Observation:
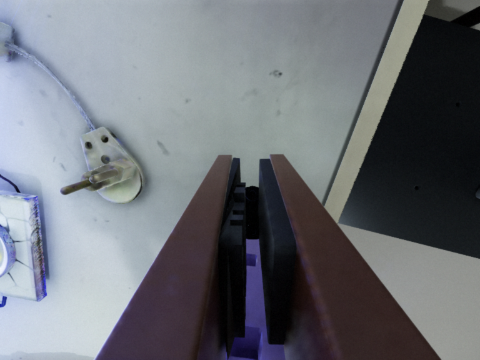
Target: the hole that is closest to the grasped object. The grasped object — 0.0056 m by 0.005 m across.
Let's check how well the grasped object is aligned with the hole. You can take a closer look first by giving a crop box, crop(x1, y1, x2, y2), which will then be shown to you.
crop(70, 70, 360, 360)
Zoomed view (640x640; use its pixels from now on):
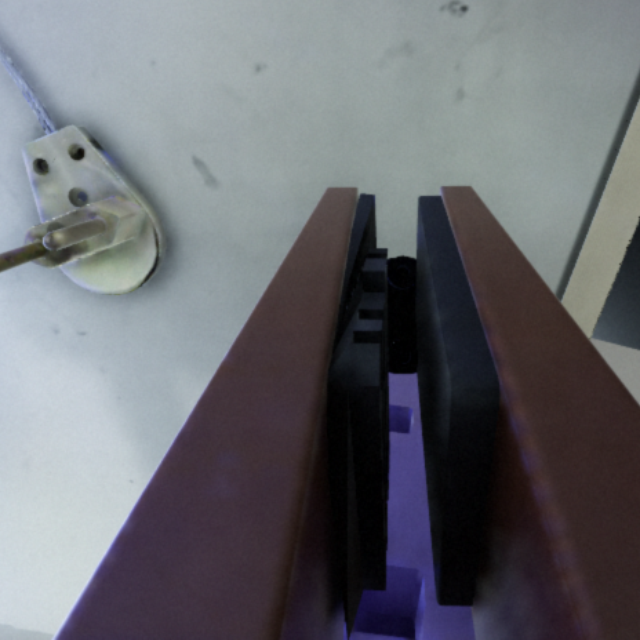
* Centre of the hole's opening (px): [388, 598]
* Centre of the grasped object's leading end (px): [403, 374]
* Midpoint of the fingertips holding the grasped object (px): [398, 276]
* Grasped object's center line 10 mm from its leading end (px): [402, 304]
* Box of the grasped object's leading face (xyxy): [384, 372, 422, 375]
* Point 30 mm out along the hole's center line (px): [416, 428]
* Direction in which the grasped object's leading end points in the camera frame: [0.00, 0.98, -0.21]
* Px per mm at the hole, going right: 6.7
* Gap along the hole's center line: 34.8 mm
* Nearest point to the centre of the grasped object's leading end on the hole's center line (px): [421, 397]
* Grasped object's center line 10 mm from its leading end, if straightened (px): [413, 310]
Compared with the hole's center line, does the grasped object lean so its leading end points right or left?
Right
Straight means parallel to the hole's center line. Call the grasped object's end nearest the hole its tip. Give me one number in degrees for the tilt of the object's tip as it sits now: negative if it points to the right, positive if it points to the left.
-10°
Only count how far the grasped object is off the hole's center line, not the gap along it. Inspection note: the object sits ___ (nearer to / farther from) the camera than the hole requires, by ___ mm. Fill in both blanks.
Farther from, 5.1 mm
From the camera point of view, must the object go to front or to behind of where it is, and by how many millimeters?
To front, 5.1 mm
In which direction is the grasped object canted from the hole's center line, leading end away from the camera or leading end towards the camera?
Towards
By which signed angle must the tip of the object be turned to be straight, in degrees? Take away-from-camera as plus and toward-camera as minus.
+25°
